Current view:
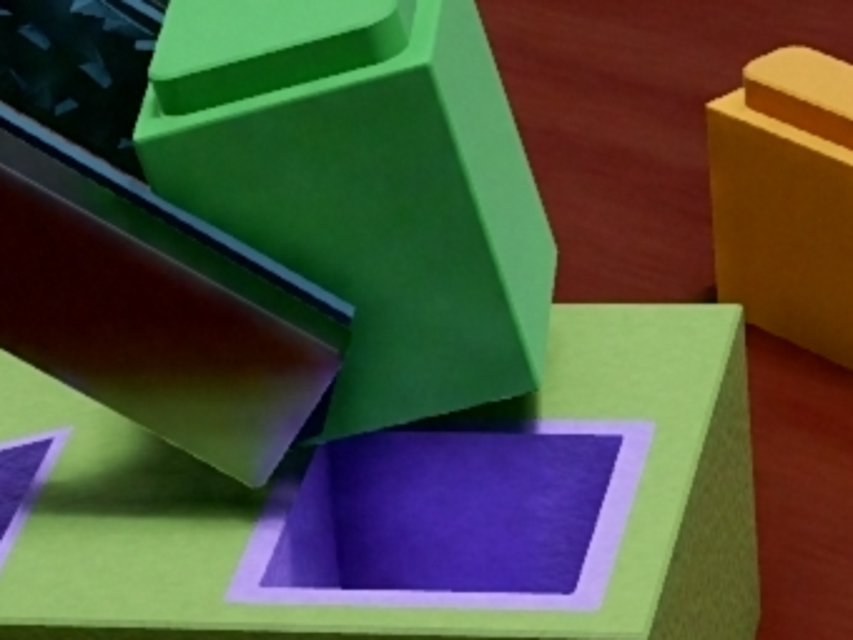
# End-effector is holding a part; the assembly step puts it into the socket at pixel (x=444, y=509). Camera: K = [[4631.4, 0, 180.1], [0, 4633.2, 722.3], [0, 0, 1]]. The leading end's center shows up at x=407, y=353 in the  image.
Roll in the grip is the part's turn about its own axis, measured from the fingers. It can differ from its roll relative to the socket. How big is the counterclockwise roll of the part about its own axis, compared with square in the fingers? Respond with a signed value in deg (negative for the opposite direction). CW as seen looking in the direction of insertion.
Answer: 6
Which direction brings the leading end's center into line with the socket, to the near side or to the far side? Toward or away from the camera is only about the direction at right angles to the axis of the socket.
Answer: Near side
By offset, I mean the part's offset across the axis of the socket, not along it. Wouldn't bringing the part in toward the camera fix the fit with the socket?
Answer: Yes
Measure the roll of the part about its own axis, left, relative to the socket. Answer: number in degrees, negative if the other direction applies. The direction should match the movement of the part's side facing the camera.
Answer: -7
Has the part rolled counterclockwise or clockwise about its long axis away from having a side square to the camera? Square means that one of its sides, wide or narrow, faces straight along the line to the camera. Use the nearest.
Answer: Clockwise
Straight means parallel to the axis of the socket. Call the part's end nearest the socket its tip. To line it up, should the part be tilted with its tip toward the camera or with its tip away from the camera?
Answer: Tilt it 2° with its tip away from the camera.
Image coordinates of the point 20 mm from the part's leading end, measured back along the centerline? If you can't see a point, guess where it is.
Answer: x=349, y=190
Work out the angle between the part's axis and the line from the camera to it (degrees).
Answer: 65
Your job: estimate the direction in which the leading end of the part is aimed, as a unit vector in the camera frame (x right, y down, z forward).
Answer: [0.33, 0.81, 0.48]
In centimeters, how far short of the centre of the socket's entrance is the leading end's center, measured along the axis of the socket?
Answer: 0.58 cm
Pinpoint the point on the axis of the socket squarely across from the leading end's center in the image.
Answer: x=439, y=460
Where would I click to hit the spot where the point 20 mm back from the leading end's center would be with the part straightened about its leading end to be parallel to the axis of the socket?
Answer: x=390, y=184
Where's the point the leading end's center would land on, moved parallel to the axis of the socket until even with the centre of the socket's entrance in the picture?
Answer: x=412, y=401
